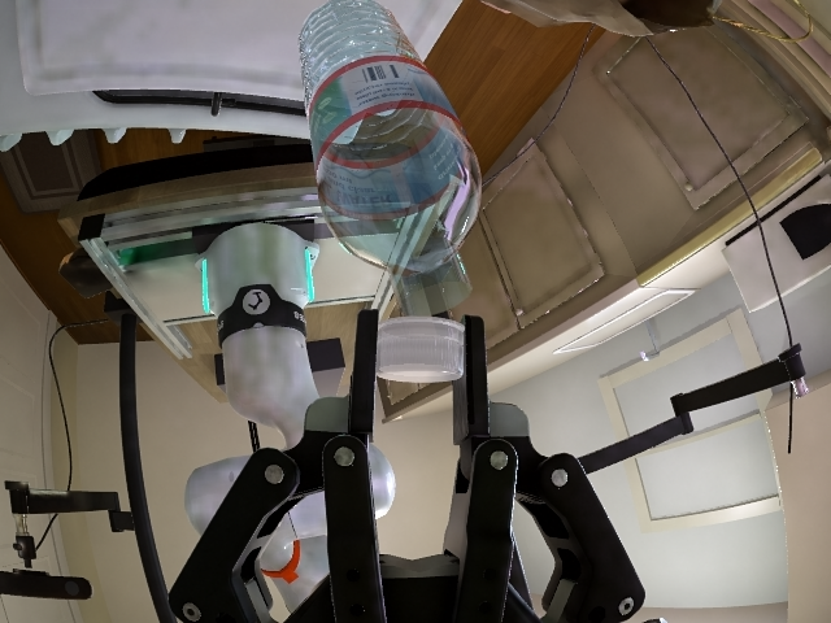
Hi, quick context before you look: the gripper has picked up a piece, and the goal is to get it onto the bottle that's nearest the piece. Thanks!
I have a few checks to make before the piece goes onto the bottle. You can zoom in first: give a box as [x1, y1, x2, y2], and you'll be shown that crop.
[290, 200, 500, 410]
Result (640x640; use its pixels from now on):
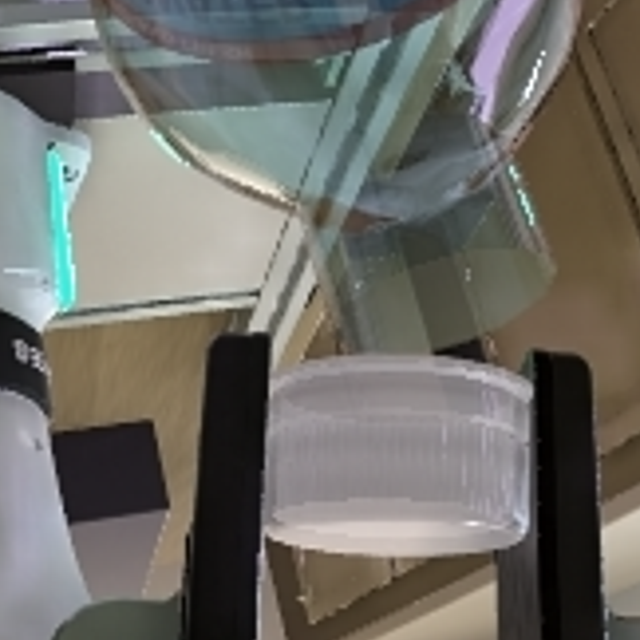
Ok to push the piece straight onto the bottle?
Not yet. Tilt the piece's back end 16° to the right, pivoting on its leading end. Move the piece 7 mm to the right and 1 mm away from the viewer. Then slide it straight on.
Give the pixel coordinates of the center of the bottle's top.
[446, 306]
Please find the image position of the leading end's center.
[396, 395]
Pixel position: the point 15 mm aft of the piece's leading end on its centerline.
[394, 540]
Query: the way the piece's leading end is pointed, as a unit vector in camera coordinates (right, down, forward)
[0.02, -0.95, 0.31]
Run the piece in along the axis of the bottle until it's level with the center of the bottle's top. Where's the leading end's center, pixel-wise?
[376, 323]
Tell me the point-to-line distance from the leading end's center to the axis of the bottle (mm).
8 mm
